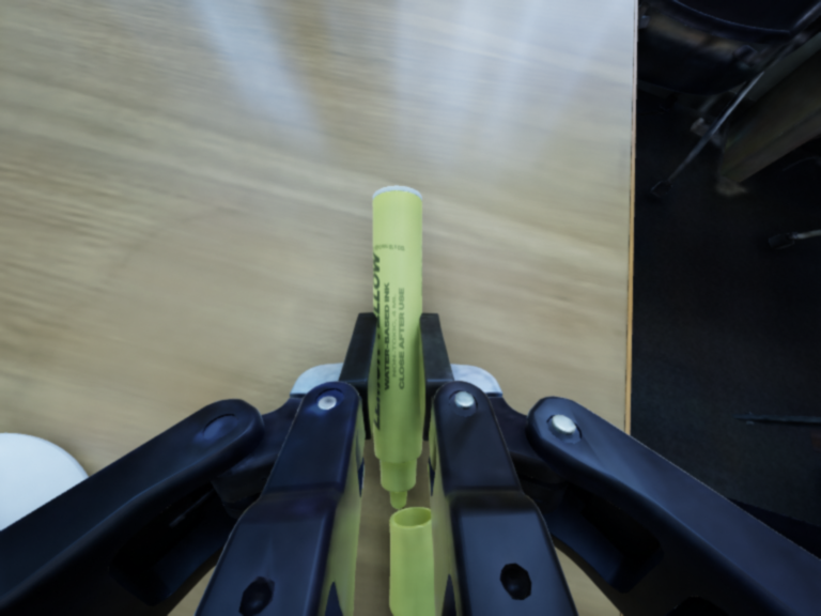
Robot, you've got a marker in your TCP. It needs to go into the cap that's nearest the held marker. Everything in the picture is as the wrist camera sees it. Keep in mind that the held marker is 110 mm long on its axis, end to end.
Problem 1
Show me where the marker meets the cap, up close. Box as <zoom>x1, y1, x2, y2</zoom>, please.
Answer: <zoom>330, 420, 460, 550</zoom>
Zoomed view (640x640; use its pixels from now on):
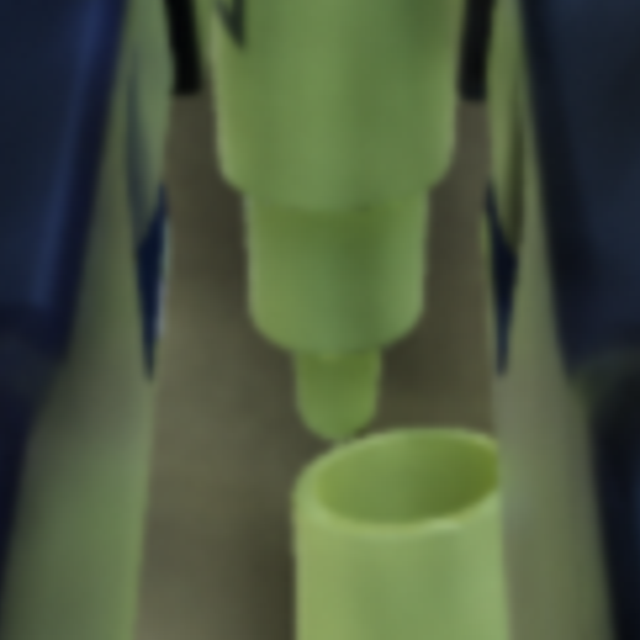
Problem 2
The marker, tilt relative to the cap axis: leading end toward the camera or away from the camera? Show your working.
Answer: If it were straight, the marker would be seen about 70° from end-on
It's seen about 58° from end-on
Its rear end leans 70 - 58 = 12° toward the camera, so its leading end points away from the camera
So: Away
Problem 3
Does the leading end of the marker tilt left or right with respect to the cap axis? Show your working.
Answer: Leading end at (337, 442)
20 mm back along its center line: (336, 143)
If it were straight, that would be at (318, 125)
The difference has a component of 18.1 px right
At about 13.94 px/mm, that's 18.1 / 13.94 = 1.3 mm
Its rear end leans asin(1.3 / 20) = 4° that way, so its leading end points left
So: Left
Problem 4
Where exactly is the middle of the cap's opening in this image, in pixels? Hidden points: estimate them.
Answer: (408, 476)
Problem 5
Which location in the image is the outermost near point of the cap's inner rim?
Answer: (414, 522)
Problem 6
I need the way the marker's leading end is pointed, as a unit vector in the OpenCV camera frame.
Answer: [0.01, 1.00, -0.07]
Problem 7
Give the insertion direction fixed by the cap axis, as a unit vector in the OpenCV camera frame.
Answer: [0.08, 0.96, -0.28]
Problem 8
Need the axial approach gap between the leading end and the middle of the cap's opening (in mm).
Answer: 2.5 mm
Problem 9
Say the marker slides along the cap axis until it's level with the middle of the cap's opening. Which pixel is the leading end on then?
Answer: (339, 483)
